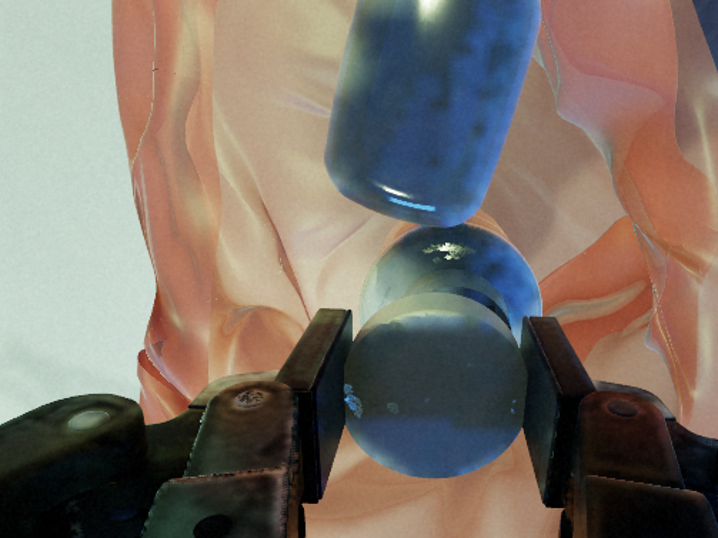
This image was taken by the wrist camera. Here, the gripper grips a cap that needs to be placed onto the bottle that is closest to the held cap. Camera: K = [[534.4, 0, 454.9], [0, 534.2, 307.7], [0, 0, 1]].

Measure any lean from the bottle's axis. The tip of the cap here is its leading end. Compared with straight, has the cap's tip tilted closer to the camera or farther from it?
Closer to the camera.
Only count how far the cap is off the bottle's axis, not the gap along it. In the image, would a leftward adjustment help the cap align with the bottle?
No
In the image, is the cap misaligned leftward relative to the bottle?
Yes
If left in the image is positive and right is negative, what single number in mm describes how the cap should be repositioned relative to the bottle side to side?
-5 mm
